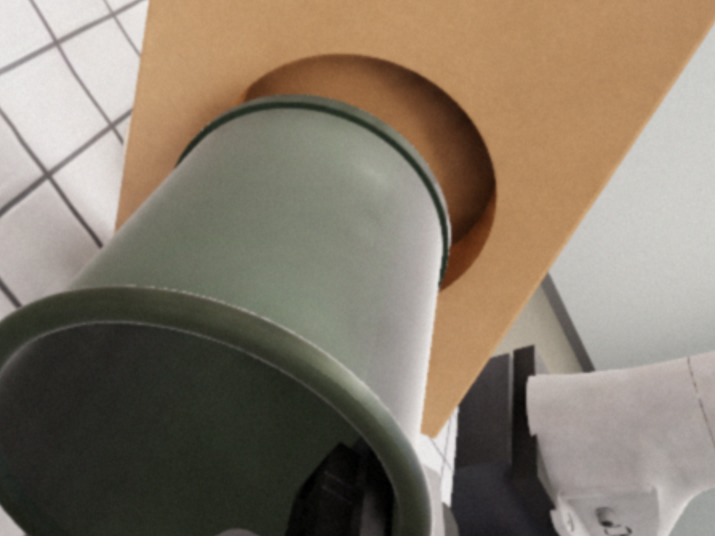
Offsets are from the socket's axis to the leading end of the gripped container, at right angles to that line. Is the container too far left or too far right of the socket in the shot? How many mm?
Left, 7 mm
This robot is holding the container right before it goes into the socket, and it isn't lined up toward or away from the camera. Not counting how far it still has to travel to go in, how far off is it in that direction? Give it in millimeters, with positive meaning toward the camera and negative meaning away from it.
-10 mm
